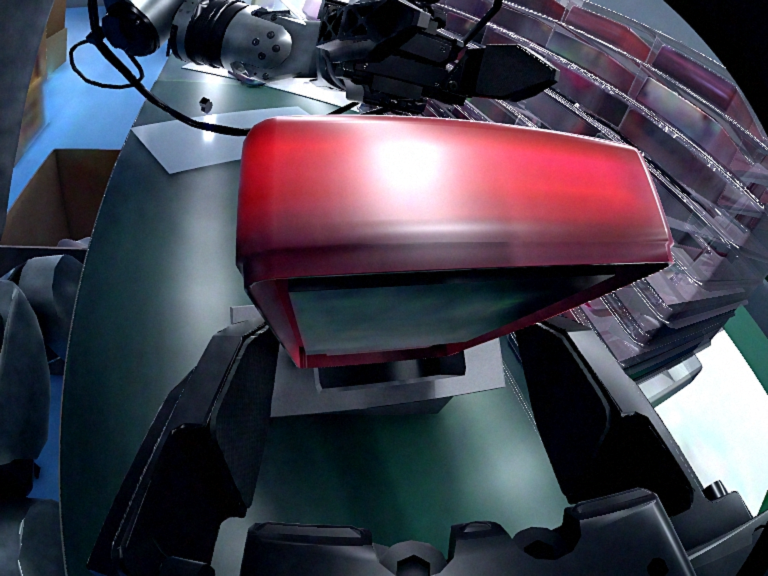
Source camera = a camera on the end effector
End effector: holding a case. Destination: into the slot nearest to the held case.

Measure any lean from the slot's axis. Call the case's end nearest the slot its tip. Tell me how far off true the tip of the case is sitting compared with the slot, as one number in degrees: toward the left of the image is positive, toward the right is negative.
2°
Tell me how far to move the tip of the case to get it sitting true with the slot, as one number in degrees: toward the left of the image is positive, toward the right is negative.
-2°
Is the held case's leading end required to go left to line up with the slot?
No
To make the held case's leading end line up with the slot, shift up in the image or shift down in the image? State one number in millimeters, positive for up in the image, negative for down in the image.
-7.6
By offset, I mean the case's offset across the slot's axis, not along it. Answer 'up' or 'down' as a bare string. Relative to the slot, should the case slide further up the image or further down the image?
down
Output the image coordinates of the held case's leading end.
(372, 338)
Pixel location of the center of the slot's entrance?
(390, 358)
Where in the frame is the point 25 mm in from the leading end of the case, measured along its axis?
(382, 326)
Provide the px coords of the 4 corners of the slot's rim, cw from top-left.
(310, 339), (460, 324), (467, 375), (316, 393)
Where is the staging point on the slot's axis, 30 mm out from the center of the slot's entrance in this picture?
(403, 355)
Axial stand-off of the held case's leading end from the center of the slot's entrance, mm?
Can't tell exactly from nearly end-on: about 0 to 10 mm. A look from the side would help.
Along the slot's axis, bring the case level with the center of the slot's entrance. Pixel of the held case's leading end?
(370, 339)
